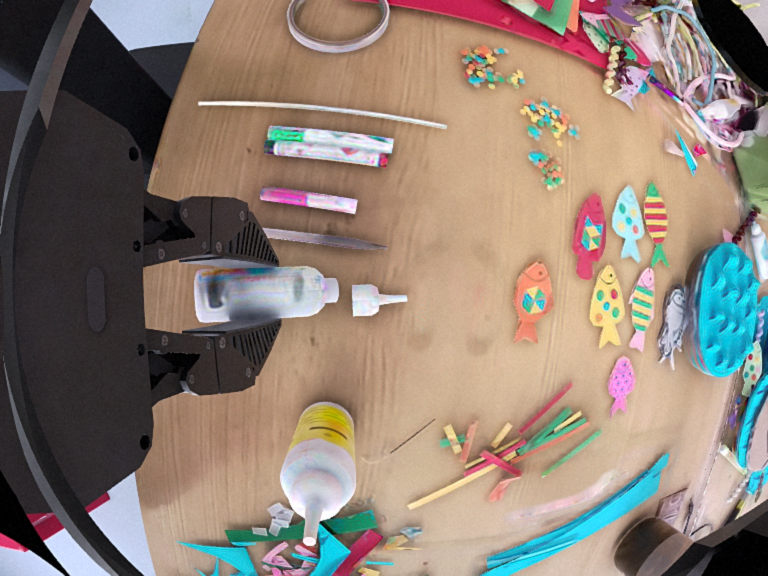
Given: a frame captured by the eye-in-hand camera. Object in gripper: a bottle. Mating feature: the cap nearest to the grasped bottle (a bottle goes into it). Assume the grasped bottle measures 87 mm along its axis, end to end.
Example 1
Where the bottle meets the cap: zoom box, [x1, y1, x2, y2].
[260, 220, 380, 340]
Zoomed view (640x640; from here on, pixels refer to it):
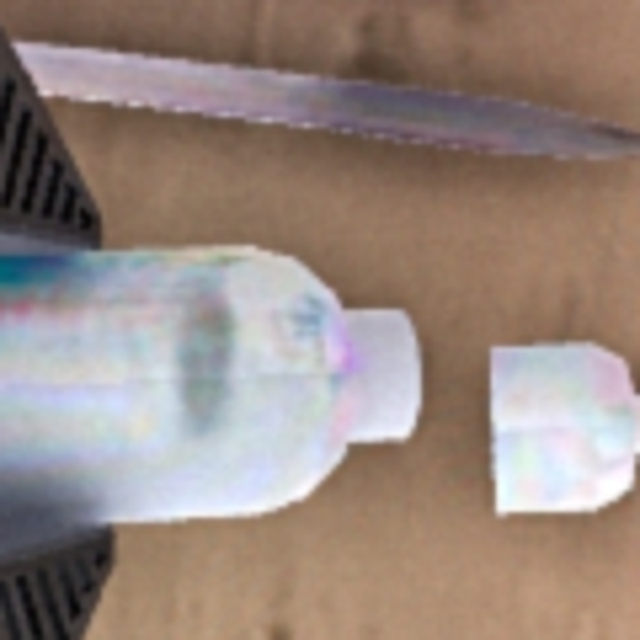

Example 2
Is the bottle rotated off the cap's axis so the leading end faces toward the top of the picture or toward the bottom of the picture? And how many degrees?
up, 0.7°

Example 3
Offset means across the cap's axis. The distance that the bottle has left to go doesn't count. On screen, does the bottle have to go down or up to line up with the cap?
Down

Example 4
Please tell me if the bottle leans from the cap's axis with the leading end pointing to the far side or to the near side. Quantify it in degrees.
far side, 20.7°

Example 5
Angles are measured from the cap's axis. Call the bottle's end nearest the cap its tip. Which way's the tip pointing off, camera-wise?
Away from the camera.

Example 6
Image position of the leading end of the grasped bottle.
[399, 373]

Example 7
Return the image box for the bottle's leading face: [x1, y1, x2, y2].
[379, 308, 420, 438]

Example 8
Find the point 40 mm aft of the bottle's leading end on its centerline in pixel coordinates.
[67, 388]

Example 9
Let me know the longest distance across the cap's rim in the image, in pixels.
140 px

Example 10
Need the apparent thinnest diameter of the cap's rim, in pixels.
1 px

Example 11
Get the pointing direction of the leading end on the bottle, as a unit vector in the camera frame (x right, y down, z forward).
[0.90, -0.04, 0.44]

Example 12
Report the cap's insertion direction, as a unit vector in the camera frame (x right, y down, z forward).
[0.99, -0.04, 0.10]

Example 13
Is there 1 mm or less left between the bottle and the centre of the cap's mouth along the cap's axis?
no

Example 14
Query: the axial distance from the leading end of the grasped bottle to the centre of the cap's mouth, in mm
11.0 mm

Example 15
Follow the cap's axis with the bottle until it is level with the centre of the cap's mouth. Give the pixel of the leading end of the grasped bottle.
[491, 369]

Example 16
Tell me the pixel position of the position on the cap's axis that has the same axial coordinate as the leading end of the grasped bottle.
[401, 433]
